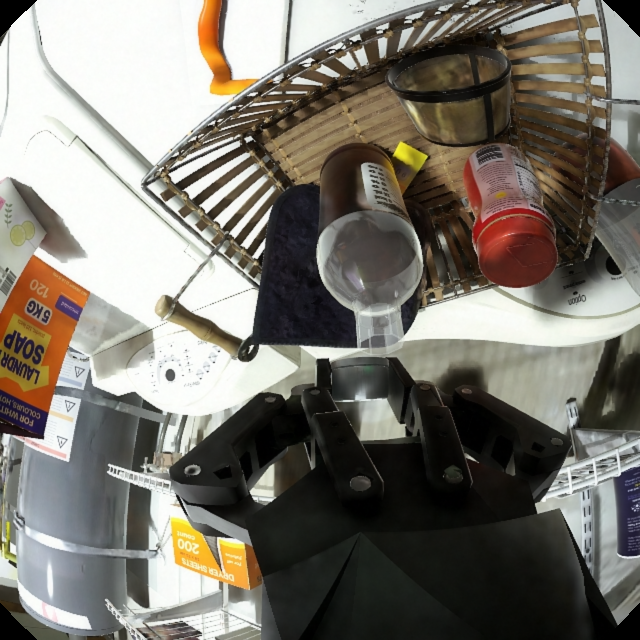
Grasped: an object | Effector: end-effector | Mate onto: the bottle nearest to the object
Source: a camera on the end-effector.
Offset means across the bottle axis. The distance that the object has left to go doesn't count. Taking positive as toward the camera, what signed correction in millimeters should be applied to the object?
+2.9 mm
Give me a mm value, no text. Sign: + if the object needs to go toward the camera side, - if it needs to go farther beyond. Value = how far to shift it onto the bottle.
2.9
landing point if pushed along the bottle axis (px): (358, 349)
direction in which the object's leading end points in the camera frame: [-0.03, -0.95, 0.30]
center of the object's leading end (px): (359, 361)
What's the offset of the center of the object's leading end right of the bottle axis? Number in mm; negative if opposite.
-12.1
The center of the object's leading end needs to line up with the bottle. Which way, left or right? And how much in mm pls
right, 12.1 mm
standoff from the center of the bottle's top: 7.4 mm
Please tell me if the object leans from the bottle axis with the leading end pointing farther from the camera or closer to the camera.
closer
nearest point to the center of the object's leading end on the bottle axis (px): (382, 357)
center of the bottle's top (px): (380, 345)
